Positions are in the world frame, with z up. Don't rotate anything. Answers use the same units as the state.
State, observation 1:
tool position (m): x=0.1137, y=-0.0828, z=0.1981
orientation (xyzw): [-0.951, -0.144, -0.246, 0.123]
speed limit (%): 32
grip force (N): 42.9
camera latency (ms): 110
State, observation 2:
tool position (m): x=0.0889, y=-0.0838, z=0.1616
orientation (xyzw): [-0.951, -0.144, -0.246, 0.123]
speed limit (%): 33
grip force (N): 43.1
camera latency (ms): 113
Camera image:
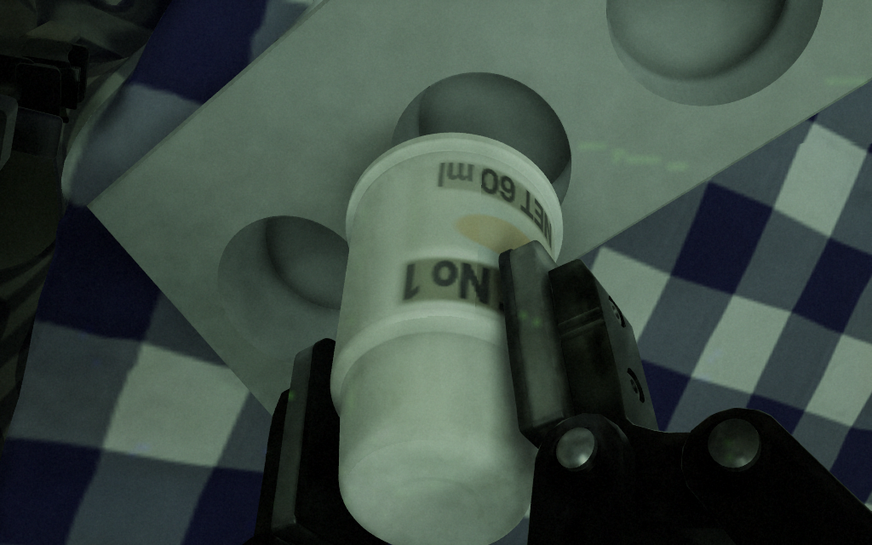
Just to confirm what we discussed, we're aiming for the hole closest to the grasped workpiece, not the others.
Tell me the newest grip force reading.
43.1 N

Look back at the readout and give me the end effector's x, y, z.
x=0.0889, y=-0.0838, z=0.1616

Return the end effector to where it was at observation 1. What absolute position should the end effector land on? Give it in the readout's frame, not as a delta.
x=0.1137, y=-0.0828, z=0.1981
